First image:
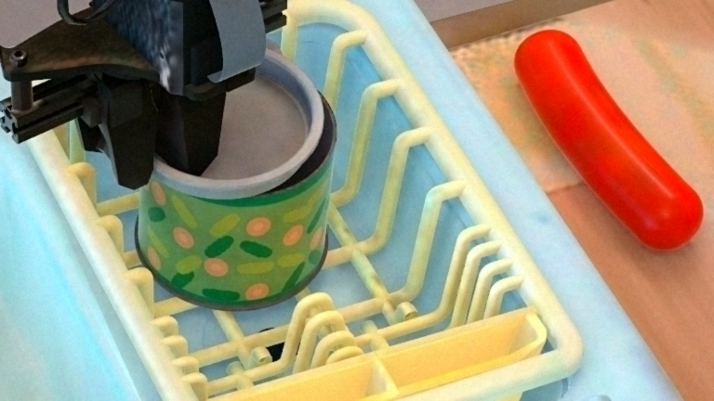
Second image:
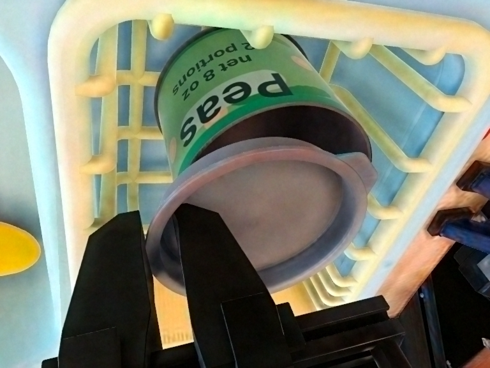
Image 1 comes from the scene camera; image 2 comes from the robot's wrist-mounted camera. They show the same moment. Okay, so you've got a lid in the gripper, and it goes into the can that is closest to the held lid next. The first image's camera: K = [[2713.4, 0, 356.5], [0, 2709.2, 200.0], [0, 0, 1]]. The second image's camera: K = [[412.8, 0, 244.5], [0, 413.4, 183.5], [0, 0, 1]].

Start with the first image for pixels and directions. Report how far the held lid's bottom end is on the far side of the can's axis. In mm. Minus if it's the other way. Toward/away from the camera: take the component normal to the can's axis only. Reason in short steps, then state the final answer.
The first image: leading end at (220,132), can at (240,127)
The second image: leading end at (252,213), can at (278,189)
Let g be the gap along the axis, d the offset away from the first image's camera, and s the offset to the right in the first image
s ≈ -6.3 mm
In the first image it looks -2.3 mm out along the axis: 0.7 g + 0.71 d = -2.3
In the second image it looks 3.0 mm out along the axis: 0.74 g - 0.34 d + 0.58 s = 3.0
Solving: g = 5.2 mm, d = -8.3 mm
So: -8.3
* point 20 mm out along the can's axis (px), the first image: (243,83)
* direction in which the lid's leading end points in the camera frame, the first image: [-0.09, 0.66, 0.74]
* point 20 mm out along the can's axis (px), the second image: (301,237)
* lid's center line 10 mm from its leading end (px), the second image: (261,238)
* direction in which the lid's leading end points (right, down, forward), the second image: [-0.25, -0.68, 0.69]
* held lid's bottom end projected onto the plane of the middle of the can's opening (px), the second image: (247,201)
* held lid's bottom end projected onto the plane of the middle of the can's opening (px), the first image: (219,143)
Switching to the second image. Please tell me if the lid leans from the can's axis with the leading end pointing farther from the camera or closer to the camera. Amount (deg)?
closer, 1 degree
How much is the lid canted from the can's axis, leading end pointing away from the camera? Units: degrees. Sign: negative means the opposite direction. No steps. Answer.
-1
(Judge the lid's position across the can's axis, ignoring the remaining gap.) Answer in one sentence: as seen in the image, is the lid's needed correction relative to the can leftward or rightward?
Its needed correction is rightward.
